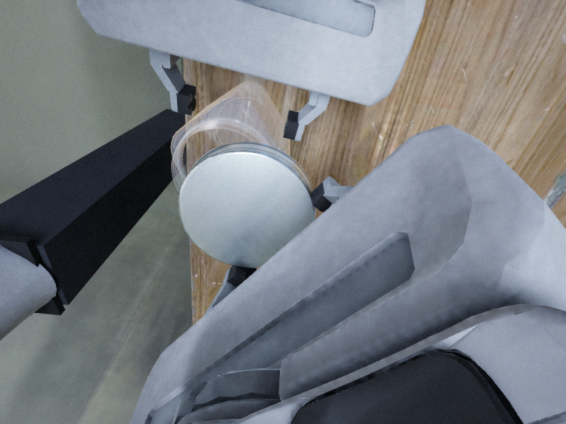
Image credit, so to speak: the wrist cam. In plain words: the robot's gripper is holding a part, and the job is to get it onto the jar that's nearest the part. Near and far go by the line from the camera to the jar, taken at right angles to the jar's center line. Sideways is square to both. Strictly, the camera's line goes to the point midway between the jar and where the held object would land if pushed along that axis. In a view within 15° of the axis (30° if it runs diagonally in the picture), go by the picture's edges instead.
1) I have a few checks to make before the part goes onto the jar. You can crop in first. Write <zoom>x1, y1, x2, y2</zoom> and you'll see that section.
<zoom>130, 20, 460, 350</zoom>
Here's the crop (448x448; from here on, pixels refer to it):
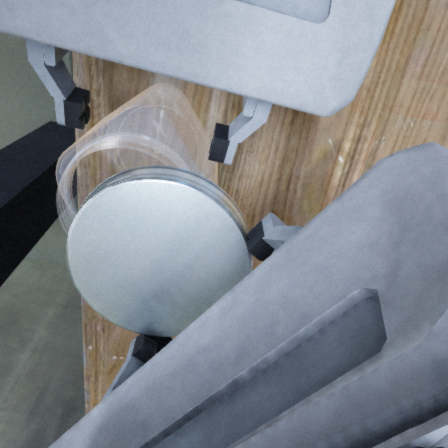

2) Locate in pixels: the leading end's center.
(163, 251)

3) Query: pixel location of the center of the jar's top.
(125, 215)

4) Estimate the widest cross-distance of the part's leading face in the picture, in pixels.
179 px

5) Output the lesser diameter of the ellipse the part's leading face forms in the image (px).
153 px

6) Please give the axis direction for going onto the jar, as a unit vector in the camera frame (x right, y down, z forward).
[0.02, -0.54, 0.84]

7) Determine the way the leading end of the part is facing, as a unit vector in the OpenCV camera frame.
[0.02, -0.52, 0.85]

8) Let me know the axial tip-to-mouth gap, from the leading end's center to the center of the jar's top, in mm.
34.1 mm

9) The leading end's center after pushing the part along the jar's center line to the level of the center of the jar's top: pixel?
(170, 219)

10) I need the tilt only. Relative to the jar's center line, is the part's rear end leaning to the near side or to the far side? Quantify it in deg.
Near side, 1°
